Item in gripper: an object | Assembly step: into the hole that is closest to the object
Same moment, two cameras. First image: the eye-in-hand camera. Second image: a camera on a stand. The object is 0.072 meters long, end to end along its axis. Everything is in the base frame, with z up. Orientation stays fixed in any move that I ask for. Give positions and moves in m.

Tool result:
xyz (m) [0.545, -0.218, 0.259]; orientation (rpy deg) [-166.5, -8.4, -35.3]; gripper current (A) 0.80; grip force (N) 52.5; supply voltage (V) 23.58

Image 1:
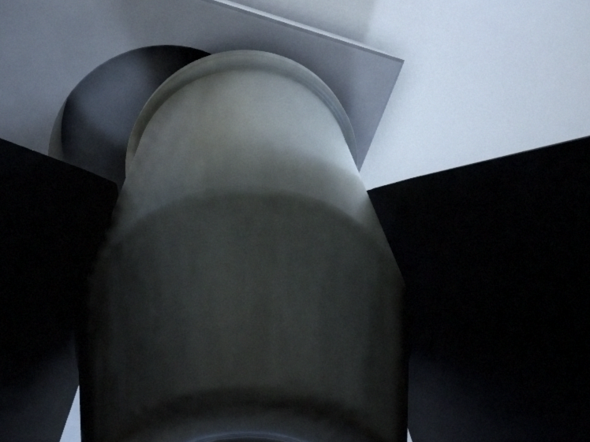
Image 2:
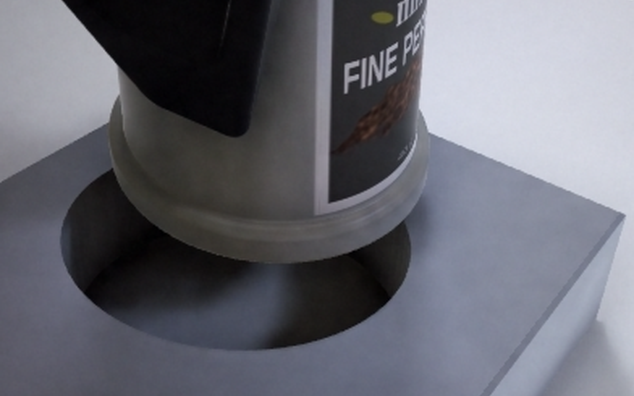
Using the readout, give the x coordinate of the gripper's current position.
0.545

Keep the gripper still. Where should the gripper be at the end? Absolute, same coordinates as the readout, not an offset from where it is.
[0.545, -0.218, 0.259]

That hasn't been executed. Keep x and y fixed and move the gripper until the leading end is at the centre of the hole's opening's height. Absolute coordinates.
[0.545, -0.218, 0.255]
